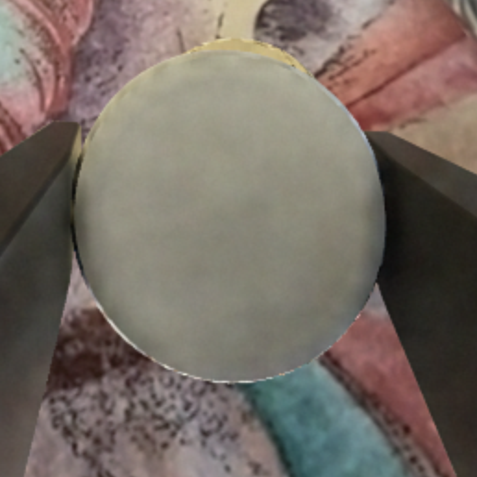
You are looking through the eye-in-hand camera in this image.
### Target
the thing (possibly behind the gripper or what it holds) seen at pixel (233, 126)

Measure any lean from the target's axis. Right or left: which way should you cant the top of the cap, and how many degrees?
Left, 10 degrees
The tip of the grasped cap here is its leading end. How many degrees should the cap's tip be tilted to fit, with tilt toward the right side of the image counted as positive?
10°
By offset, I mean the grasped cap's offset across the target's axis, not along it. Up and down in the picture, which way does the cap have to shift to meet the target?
Up
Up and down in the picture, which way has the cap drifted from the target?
Down
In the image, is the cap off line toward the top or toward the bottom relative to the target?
Toward the bottom
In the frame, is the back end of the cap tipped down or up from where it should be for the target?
down
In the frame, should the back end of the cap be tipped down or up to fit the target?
up
